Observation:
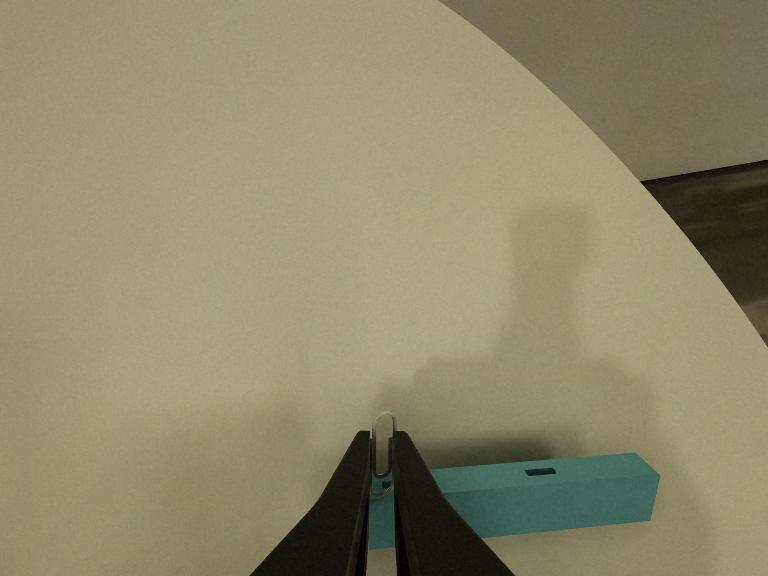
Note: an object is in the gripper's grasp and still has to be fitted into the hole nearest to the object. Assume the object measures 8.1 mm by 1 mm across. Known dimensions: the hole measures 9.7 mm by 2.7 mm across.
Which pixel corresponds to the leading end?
[381, 496]
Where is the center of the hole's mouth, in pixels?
[397, 484]
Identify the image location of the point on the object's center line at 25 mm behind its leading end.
[382, 424]
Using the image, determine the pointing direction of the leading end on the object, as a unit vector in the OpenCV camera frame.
[-0.01, 0.93, 0.35]
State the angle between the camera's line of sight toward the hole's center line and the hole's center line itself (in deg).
48 degrees
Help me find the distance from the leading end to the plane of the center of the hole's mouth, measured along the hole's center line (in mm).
1.2 mm
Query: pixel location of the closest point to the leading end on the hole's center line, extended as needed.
[397, 480]
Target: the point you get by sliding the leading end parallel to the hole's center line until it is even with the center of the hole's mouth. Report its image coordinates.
[381, 499]
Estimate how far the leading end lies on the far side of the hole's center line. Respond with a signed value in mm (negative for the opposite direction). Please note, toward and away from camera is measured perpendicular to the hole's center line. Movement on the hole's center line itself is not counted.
-6.1
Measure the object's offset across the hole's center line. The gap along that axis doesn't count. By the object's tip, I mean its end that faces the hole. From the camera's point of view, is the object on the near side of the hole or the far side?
The near side.
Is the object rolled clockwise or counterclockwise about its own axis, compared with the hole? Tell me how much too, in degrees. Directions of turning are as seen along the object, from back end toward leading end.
Counterclockwise, 12 degrees
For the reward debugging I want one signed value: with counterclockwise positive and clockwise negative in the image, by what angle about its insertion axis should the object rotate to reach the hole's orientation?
-12°
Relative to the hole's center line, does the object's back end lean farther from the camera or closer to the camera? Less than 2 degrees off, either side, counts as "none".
Closer
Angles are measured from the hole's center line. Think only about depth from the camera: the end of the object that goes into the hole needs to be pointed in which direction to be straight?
Toward the camera
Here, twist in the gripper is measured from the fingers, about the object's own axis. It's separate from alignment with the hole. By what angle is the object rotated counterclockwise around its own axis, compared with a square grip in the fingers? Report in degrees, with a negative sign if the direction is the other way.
18
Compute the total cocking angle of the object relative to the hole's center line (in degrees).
5 degrees
